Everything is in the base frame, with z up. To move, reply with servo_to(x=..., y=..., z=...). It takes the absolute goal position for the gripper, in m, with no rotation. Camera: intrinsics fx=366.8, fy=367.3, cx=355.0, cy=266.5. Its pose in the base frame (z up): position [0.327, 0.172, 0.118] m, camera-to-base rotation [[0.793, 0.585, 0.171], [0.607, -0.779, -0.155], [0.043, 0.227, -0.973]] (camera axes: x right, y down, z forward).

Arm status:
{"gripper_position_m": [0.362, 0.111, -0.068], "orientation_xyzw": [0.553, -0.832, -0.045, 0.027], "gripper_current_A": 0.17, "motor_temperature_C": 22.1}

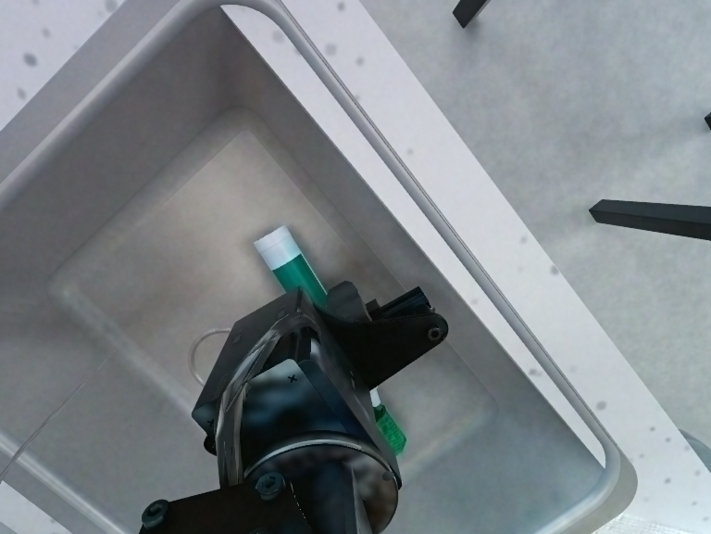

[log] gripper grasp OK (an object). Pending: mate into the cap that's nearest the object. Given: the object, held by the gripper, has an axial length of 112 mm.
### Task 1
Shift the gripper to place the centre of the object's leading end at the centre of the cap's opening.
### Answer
servo_to(x=0.363, y=0.104, z=-0.071)
